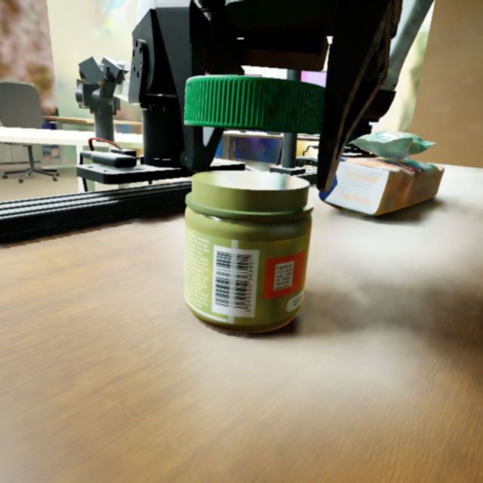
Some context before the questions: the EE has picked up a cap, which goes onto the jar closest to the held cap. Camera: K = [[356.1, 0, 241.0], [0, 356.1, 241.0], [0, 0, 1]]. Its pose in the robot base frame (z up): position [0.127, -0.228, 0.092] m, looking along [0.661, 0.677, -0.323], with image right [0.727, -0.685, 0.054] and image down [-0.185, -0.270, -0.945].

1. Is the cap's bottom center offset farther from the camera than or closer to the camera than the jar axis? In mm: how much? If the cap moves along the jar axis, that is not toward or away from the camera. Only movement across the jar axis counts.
Can't tell exactly from this view: probably between 3.0 mm closer and 11.0 mm farther. A closer look or another angle would help.
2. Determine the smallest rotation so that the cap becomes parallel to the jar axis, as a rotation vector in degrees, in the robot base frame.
[0, -1, 0]
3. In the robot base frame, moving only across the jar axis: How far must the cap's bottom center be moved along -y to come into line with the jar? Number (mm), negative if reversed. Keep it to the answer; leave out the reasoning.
-0.3
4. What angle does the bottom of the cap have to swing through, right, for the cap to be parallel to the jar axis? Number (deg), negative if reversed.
+1
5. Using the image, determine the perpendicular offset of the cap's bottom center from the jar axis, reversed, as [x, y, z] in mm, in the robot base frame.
[0.3, 0.3, 0.0]
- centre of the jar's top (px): (250, 178)
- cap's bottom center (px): (253, 129)
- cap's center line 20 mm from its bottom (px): (257, 85)
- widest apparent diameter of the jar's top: 118 px
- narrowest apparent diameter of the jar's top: 18 px
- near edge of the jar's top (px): (250, 189)
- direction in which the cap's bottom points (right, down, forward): [-0.07, 0.95, 0.31]
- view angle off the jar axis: 81 degrees
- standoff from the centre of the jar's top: 24.0 mm
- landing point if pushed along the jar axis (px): (250, 179)
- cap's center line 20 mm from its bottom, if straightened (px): (256, 85)
